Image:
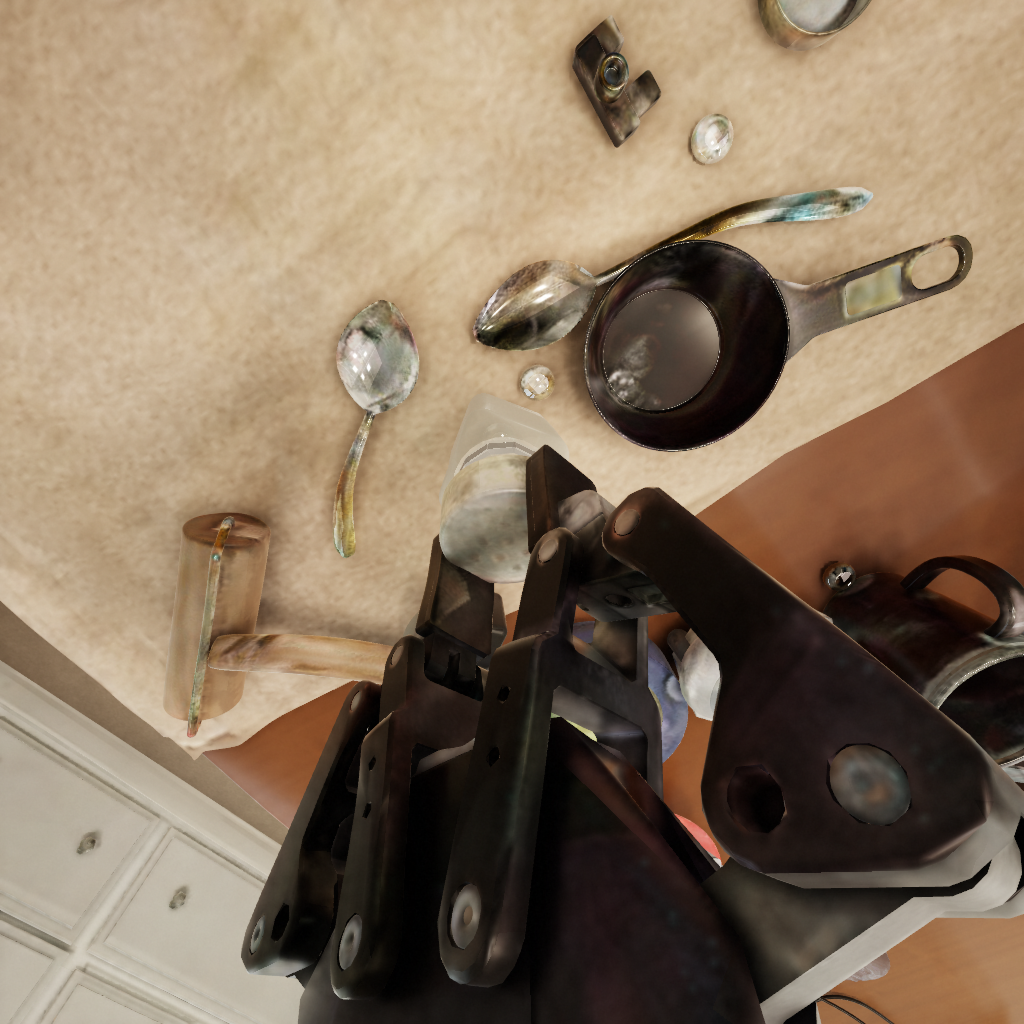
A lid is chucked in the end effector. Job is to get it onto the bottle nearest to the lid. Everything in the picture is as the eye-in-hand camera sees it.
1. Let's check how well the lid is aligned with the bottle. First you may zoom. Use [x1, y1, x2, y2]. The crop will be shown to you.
[390, 340, 650, 600]
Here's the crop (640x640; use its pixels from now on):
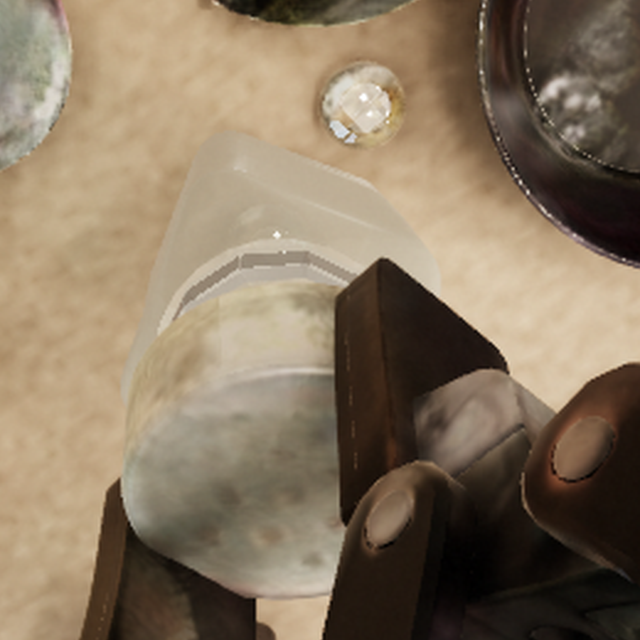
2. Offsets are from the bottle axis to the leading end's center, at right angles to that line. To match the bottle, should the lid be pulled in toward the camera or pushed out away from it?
Pushed out
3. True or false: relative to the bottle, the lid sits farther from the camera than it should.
False
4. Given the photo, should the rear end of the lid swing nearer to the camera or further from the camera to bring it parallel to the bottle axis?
Nearer
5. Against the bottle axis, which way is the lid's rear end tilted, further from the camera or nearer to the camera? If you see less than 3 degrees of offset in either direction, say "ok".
Further
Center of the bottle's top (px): (283, 389)
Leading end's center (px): (287, 404)
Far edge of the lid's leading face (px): (297, 509)
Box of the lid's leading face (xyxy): [127, 277, 444, 509]
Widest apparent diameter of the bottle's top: 255 px
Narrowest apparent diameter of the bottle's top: 242 px
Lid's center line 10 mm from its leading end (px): (291, 462)
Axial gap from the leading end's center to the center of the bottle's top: 11.5 mm
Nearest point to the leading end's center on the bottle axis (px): (285, 416)
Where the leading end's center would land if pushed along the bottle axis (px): (284, 378)
